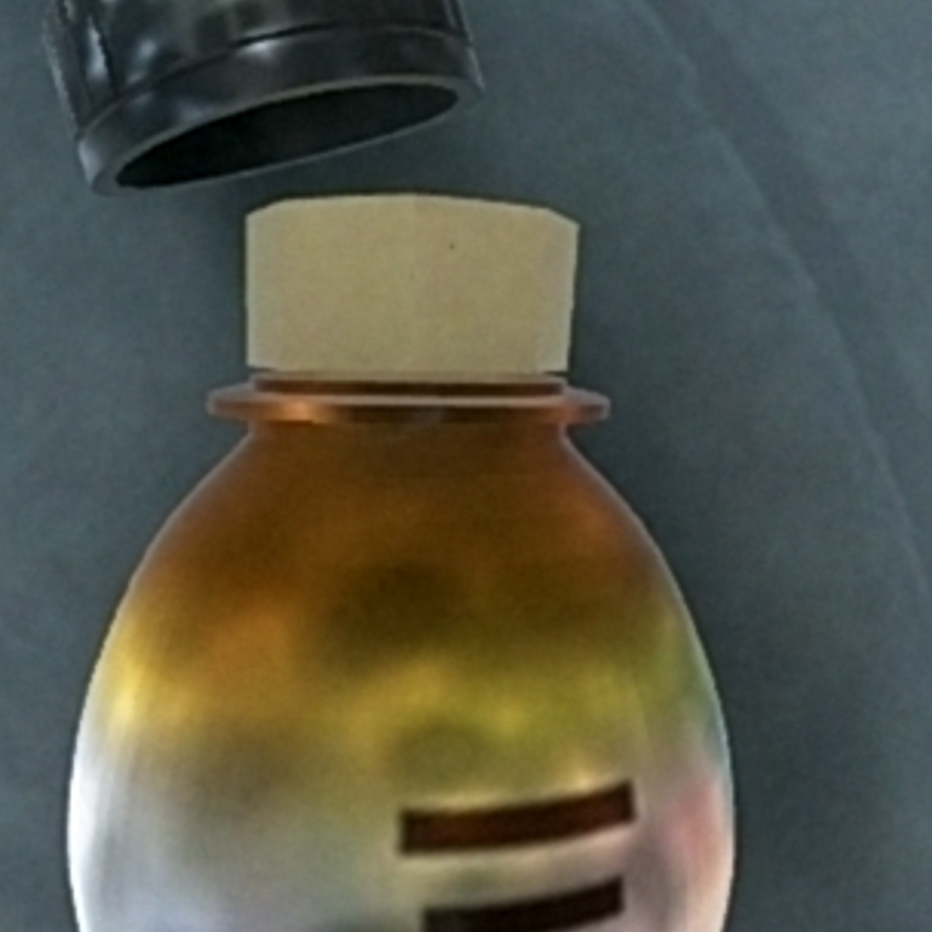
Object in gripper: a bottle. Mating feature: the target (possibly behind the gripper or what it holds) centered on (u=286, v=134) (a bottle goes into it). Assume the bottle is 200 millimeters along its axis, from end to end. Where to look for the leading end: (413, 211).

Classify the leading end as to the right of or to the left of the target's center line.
Right
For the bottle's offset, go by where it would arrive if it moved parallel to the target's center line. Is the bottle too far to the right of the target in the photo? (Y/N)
Y
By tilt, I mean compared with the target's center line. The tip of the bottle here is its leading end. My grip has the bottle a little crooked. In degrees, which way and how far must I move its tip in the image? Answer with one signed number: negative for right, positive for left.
13.5°
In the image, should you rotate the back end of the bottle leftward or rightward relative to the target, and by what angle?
Rightward, 13.5°
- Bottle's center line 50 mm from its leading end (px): (401, 753)
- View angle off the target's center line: 78.0 degrees
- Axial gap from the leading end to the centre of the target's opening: 9.1 mm
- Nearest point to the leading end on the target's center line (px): (313, 232)
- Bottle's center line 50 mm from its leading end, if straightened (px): (524, 742)
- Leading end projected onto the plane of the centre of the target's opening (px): (387, 111)
